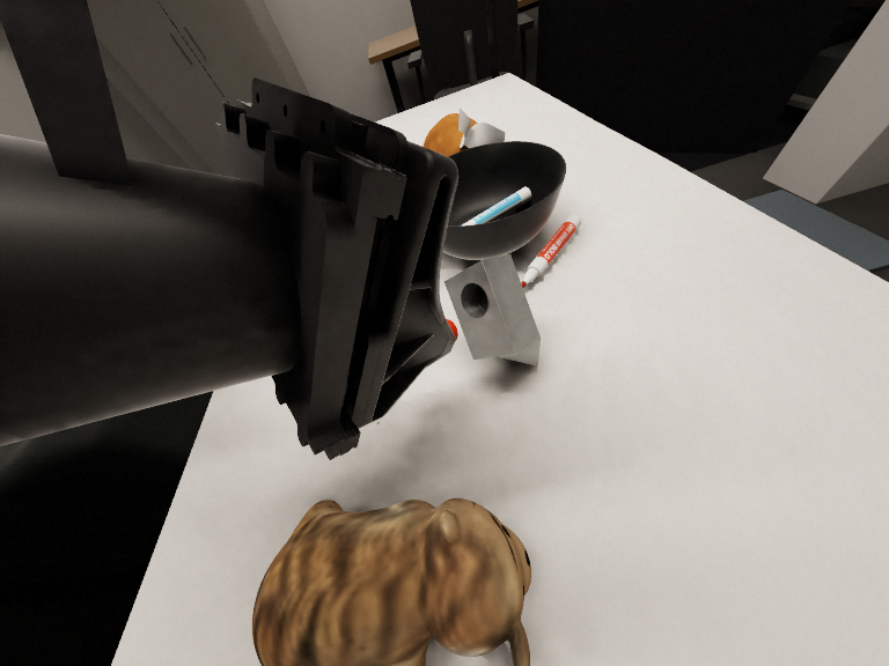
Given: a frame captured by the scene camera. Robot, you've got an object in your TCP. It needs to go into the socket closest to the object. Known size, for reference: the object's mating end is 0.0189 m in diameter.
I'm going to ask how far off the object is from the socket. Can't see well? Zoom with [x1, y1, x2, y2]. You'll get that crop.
[370, 250, 510, 390]
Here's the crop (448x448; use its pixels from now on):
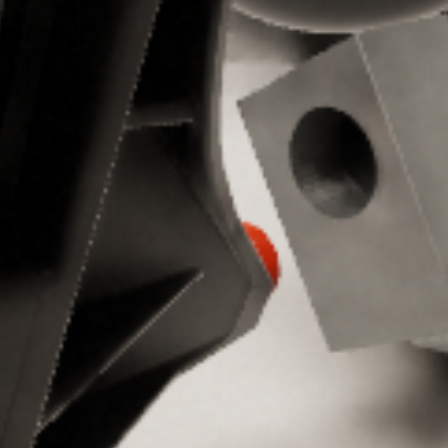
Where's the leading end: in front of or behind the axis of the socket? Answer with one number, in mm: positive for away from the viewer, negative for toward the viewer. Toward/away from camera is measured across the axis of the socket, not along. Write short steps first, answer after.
Leading end at (252, 259), socket at (331, 163)
Gap along the axis ≈ 21.9 mm
Pushed straight in, it lands at (321, 230)
Its miss has a component of 32.5 px away from the viewer
Scale that way ≈ 3.22 px/mm
Offset = 32.5 / 3.22 = 10.1 mm
Final answer: 10.1
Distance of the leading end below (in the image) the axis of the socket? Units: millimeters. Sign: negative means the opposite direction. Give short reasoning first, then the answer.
Leading end at (252, 259), socket at (331, 163)
Gap along the axis ≈ 21.9 mm
Pushed straight in, it lands at (321, 230)
Its miss has a component of 58.6 px toward the bottom of the picture
Scale that way ≈ 4.51 px/mm
Offset = 58.6 / 4.51 = 13.0 mm
Final answer: 13.0
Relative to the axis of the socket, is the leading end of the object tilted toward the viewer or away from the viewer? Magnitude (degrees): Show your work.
Leading end at (252, 259)
10 mm back along its center line: (217, 274)
If it were straight, that would be at (217, 274)
The difference has a component of 0.2 px away from the viewer
At about 2.93 px/mm, that's 0.2 / 2.93 = 0.1 mm
Its back end leans asin(0.1 / 10) = 1° that way, so its leading end points toward the viewer
Final answer: toward, 1°
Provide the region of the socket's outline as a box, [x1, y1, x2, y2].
[289, 106, 377, 219]
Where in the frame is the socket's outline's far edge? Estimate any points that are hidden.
(294, 179)
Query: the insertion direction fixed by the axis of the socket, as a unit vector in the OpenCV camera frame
[0.73, -0.30, 0.62]
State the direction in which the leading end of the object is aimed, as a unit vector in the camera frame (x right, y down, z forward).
[0.73, -0.31, 0.61]
